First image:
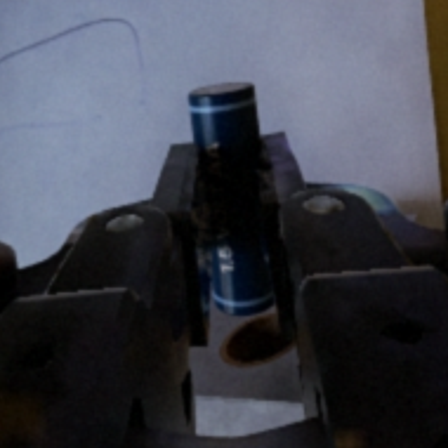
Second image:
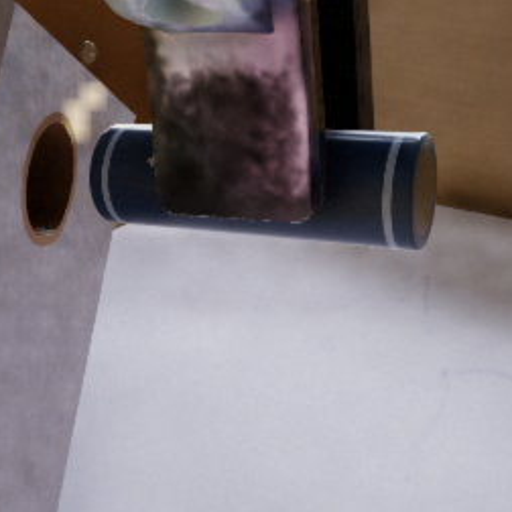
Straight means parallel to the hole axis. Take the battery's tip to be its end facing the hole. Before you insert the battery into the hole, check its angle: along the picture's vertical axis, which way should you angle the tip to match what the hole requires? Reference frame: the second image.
Up
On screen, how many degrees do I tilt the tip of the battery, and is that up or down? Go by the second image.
3°, up
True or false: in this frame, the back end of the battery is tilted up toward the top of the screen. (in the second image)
True
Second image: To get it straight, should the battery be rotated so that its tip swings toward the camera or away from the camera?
Toward the camera
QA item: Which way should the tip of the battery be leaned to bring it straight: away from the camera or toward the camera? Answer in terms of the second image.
The tip should be leaned 15° toward the camera.
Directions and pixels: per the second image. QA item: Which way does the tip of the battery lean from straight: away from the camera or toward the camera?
The tip leans 15° away from the camera.
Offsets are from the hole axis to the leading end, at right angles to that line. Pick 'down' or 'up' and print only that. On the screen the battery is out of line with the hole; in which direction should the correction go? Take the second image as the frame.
down
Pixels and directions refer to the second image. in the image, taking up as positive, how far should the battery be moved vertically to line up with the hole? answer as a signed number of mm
-2 mm
